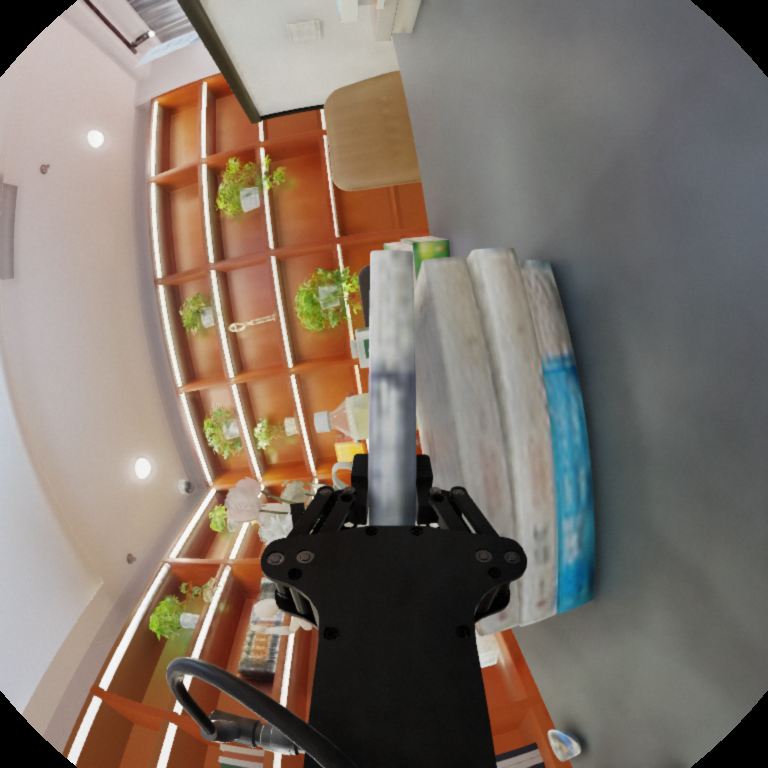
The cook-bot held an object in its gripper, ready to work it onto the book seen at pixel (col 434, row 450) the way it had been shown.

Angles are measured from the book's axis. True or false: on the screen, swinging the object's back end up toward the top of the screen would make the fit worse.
True
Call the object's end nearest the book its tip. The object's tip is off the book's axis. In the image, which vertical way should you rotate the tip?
Up
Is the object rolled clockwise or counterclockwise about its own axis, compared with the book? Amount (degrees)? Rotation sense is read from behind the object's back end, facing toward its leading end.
counterclockwise, 1°
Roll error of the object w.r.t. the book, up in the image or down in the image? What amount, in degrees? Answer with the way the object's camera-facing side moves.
up, 1°
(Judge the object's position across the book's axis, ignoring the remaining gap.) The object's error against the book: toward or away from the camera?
Toward
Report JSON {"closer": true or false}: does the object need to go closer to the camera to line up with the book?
{"closer": false}
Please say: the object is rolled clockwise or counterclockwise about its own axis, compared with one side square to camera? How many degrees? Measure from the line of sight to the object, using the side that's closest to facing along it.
clockwise, 7°
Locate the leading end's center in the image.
[404, 466]
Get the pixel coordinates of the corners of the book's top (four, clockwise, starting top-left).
[422, 259], [479, 637], [437, 551], [401, 329]
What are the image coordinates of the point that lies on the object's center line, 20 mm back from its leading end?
[375, 466]
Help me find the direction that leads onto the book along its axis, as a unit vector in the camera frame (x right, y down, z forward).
[0.99, -0.15, 0.04]
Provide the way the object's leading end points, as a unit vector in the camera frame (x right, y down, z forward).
[1.00, 0.00, 0.00]
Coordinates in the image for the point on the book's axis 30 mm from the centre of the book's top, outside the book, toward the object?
[395, 457]
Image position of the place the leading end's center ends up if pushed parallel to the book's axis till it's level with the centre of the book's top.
[440, 459]
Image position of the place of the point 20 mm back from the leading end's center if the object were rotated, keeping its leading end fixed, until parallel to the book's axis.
[376, 471]
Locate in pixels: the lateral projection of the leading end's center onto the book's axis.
[401, 456]
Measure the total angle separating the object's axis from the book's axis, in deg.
9°
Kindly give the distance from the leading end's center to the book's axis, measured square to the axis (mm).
20.2 mm
